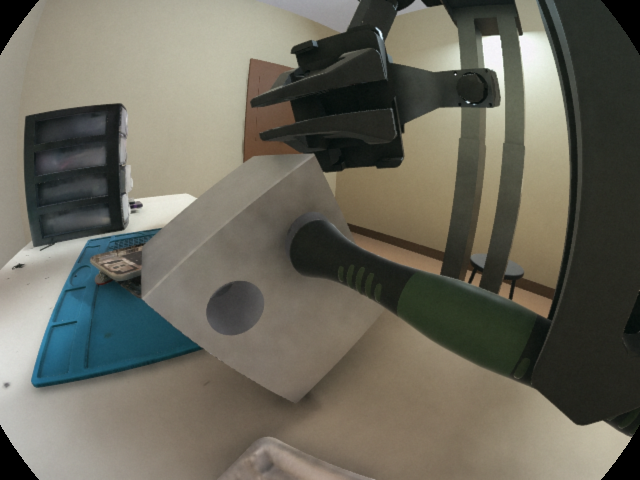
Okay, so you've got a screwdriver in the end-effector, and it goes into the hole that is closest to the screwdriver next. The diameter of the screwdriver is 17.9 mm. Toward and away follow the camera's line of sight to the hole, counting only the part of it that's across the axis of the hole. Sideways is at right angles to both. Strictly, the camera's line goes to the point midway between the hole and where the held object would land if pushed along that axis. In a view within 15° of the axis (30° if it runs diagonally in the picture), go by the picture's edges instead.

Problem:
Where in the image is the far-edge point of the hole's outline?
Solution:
(329, 249)
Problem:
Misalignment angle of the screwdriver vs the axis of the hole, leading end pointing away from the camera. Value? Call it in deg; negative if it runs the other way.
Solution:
-0.6
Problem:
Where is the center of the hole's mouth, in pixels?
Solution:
(310, 240)
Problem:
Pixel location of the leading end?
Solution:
(310, 246)
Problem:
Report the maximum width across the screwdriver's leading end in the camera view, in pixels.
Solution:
56 px
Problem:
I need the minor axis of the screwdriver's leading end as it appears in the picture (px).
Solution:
42 px
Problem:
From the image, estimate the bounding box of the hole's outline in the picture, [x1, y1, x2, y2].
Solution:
[284, 211, 332, 268]
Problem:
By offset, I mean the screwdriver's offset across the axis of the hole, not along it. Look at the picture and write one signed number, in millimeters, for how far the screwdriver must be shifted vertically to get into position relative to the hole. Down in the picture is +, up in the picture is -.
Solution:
-1.6 mm
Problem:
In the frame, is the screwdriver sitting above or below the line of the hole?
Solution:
Below
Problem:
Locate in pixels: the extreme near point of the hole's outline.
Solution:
(288, 230)
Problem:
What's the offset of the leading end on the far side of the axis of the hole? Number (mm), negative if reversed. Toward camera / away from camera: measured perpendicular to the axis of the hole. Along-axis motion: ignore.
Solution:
-2.5
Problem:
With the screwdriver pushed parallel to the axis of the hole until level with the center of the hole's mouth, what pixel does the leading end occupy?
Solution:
(302, 242)
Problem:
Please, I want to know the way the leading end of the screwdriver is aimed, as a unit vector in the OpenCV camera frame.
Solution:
[-0.61, -0.26, 0.75]
